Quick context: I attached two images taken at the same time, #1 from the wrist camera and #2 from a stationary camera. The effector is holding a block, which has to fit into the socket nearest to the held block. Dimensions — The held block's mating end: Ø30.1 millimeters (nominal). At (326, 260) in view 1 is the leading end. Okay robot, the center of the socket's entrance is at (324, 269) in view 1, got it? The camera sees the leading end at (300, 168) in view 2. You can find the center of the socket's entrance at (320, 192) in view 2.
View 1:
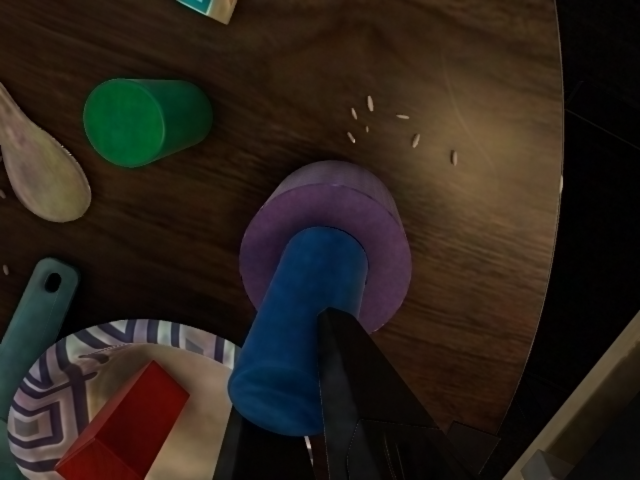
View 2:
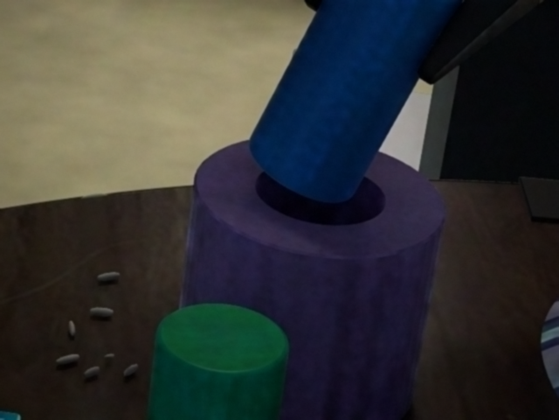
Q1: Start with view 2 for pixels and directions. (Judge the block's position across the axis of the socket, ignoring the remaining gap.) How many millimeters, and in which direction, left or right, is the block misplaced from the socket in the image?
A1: 5.9 mm, left

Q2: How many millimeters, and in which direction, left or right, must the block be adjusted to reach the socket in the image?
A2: 5.9 mm, right
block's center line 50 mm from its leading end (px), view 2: (389, 2)
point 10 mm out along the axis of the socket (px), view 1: (322, 279)
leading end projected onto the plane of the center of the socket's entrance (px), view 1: (327, 254)
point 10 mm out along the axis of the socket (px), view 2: (325, 157)
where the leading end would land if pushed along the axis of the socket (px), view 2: (297, 192)

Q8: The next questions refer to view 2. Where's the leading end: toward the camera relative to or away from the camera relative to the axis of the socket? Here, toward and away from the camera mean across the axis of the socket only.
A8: toward

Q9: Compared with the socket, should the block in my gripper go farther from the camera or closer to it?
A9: It should go farther from the camera.
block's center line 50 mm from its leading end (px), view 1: (293, 371)
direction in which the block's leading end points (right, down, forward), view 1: [0.19, -0.57, 0.80]

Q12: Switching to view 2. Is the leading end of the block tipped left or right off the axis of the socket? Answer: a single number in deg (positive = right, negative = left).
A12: -18

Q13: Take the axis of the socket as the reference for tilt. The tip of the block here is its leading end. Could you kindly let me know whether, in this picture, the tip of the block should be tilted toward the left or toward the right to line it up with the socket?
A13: The tip should be tilted toward the right.
